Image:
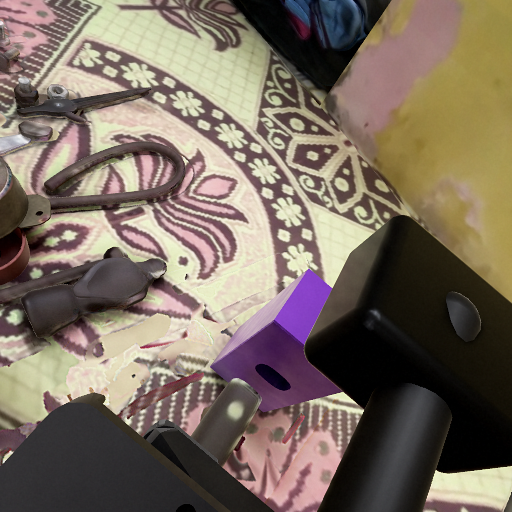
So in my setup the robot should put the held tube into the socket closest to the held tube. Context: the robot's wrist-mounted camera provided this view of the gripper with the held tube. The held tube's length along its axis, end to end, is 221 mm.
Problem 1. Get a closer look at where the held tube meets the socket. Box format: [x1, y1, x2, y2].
[190, 330, 320, 460]
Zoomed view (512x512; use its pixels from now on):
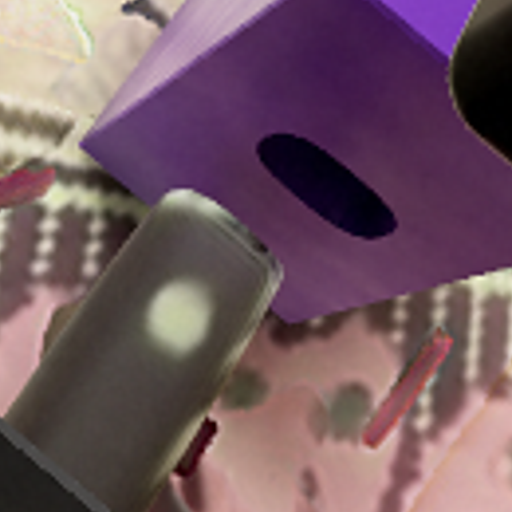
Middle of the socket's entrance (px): (325, 186)
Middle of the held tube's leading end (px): (225, 231)
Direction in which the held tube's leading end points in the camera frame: [0.53, -0.62, 0.58]
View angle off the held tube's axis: 71°
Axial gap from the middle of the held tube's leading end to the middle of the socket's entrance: 1.14 cm
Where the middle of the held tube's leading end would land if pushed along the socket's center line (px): (270, 160)
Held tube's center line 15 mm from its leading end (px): (159, 332)
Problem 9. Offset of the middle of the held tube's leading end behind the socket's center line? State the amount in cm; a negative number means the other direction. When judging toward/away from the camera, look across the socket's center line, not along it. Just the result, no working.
0.32
